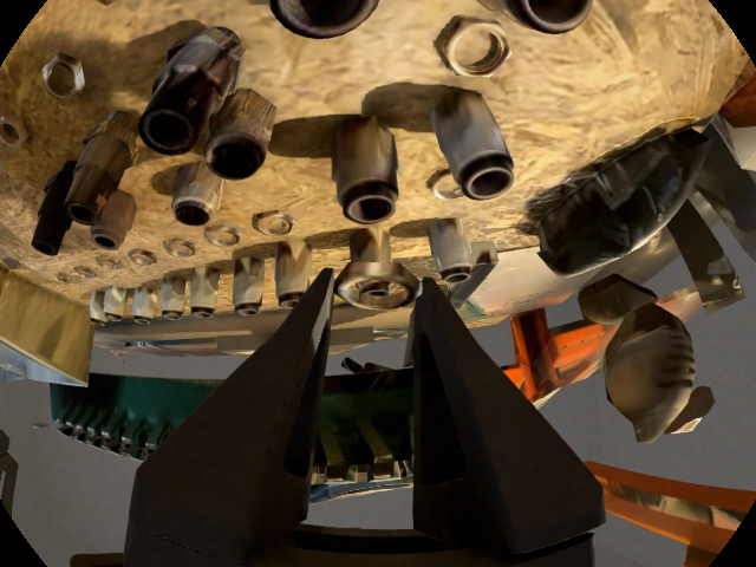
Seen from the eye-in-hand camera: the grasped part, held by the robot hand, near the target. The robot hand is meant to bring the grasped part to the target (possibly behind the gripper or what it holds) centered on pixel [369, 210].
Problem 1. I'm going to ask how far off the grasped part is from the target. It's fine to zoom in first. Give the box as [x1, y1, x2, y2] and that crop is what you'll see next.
[260, 160, 450, 350]
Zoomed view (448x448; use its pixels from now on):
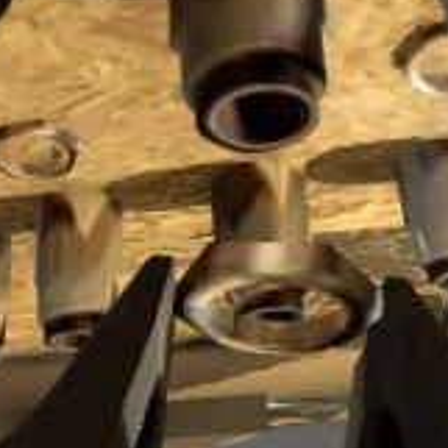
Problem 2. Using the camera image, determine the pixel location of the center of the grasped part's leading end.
(276, 291)
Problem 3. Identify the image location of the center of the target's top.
(258, 120)
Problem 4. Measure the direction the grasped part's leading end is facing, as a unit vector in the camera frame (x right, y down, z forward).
[0.05, -0.89, 0.46]
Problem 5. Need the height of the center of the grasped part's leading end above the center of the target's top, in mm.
34 mm
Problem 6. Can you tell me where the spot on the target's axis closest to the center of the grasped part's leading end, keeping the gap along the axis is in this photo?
(277, 313)
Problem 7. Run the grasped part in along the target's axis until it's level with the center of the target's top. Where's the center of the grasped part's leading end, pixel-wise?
(256, 87)
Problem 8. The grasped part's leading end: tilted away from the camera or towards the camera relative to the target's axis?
Away
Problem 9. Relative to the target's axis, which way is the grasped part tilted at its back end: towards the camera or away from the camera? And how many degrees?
Towards, 7°
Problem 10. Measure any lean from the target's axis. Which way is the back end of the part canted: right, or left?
It's canted left.
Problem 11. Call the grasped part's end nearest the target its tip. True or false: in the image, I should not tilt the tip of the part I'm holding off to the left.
False
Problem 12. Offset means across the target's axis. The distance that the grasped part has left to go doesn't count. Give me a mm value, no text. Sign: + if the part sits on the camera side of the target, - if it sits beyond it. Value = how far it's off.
9
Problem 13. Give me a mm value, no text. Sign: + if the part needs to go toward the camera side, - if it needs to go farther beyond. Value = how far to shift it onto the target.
-9
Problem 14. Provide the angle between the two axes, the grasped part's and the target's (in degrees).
11°
